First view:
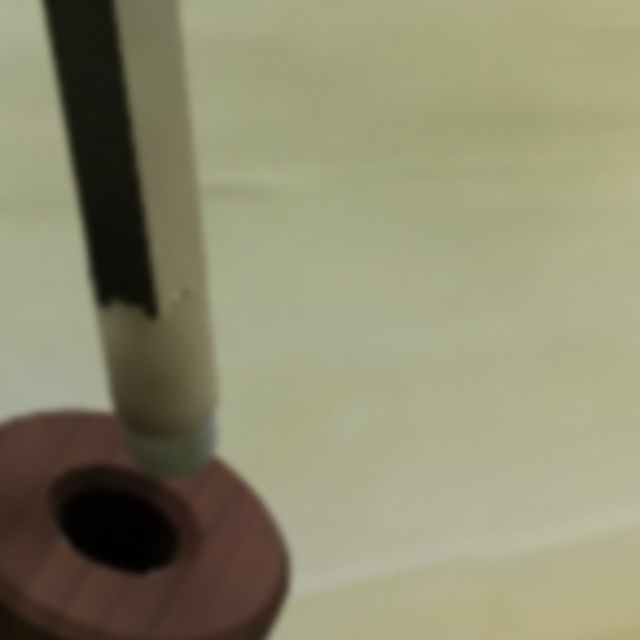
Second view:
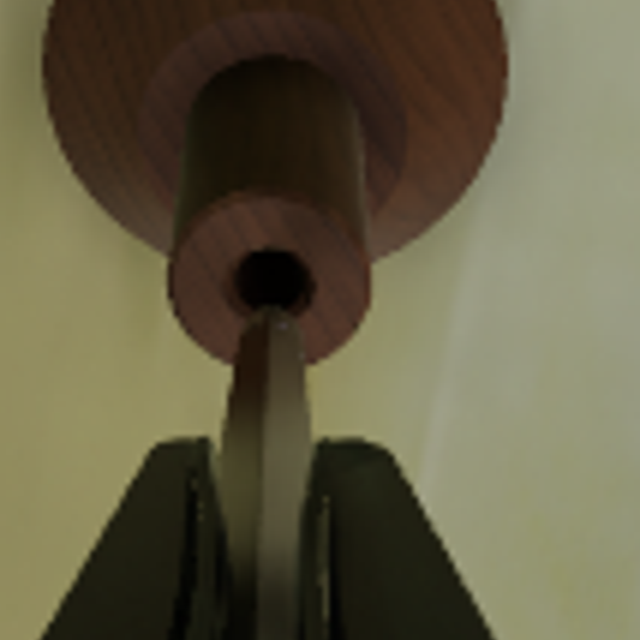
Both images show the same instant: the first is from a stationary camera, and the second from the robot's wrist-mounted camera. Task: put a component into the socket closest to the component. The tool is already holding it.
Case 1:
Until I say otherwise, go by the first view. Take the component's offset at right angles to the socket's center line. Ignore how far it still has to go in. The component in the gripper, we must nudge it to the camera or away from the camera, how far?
To the camera, 2.5 mm.
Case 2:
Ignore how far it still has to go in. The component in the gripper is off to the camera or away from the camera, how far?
Away from the camera, 2.5 mm.
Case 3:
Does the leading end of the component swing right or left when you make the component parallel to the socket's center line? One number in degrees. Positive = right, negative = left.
-16
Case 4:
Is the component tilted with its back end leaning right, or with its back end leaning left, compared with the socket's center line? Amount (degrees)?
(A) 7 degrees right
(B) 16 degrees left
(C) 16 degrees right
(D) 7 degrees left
B
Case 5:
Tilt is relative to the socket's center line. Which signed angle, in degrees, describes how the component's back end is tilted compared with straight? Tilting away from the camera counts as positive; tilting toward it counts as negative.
-23°
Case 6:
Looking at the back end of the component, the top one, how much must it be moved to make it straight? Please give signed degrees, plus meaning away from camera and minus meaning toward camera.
+23°
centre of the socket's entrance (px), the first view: [124, 518]
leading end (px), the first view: [173, 447]
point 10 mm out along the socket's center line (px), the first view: [164, 412]
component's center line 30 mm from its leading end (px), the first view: [131, 162]
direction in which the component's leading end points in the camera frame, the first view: [0.01, 0.55, 0.83]
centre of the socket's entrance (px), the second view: [269, 286]
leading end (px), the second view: [271, 334]
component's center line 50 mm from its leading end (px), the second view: [269, 402]
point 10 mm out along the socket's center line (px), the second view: [268, 335]
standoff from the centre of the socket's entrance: 5.6 mm
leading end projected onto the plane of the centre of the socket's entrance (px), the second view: [271, 306]
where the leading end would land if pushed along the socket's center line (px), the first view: [150, 505]
